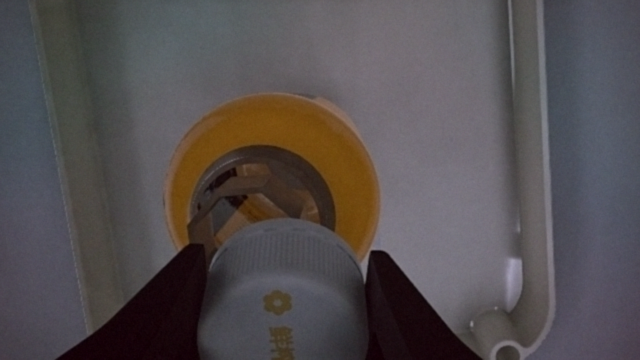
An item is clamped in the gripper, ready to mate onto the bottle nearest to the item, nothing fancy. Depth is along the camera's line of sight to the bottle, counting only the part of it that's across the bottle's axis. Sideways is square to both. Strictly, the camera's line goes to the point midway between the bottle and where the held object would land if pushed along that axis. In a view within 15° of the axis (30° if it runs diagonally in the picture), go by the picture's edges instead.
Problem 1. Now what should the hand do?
Swing the item's tail end 10° to the left and 12° toward the viewer, pivoting on its leading end. Move the item 11.1 mm to the left and 2.1 mm toward the viewer. Then guide it straight on.
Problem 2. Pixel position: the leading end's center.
[286, 285]
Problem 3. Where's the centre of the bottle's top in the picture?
[245, 244]
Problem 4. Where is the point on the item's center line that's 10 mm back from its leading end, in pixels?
[284, 316]
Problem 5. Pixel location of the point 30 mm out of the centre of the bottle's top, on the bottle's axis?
[213, 295]
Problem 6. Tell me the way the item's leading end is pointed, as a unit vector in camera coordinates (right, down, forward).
[-0.02, -0.42, 0.91]
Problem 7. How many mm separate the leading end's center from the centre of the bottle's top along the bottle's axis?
6.6 mm
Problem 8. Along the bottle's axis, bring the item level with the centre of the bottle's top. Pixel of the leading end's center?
[289, 274]
